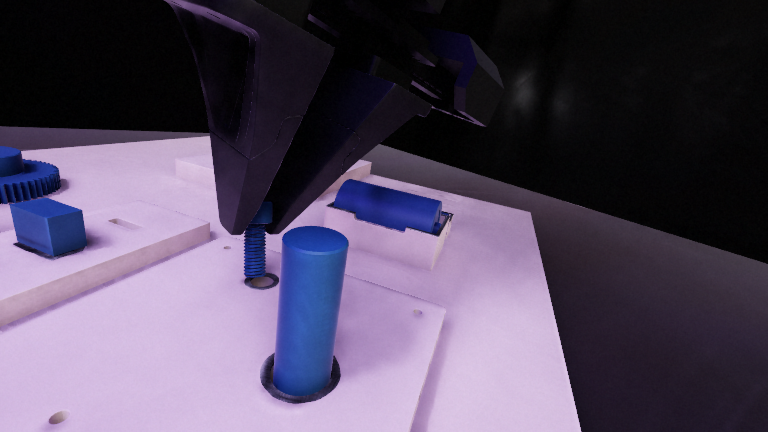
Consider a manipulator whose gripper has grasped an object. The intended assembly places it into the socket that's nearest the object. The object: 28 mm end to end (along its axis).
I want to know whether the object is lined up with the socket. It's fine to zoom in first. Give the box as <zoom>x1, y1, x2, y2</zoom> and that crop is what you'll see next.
<zoom>210, 180, 330, 300</zoom>
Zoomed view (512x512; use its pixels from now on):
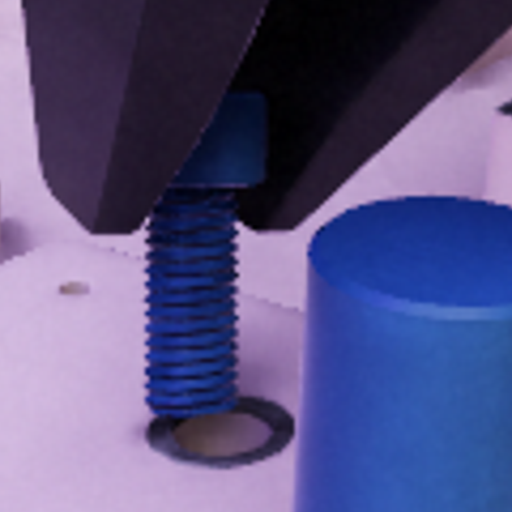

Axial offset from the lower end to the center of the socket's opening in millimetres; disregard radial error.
3.3 mm

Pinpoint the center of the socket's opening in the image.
[222, 429]

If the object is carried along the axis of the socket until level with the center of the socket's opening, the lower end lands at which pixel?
[189, 438]

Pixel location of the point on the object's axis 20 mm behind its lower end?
[191, 184]

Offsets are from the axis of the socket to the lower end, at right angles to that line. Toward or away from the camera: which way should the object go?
Away from the camera

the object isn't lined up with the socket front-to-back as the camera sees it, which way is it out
forward, toward the camera

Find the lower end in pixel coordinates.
[191, 406]

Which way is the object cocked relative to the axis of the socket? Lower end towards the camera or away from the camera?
Towards

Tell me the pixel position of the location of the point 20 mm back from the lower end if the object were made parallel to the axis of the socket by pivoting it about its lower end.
[198, 202]

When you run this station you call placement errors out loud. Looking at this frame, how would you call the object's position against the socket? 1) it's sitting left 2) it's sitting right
1

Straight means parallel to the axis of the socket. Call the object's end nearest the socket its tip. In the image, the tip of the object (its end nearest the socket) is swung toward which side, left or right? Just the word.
right

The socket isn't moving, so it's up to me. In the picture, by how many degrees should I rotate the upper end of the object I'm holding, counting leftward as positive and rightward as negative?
-2.0°
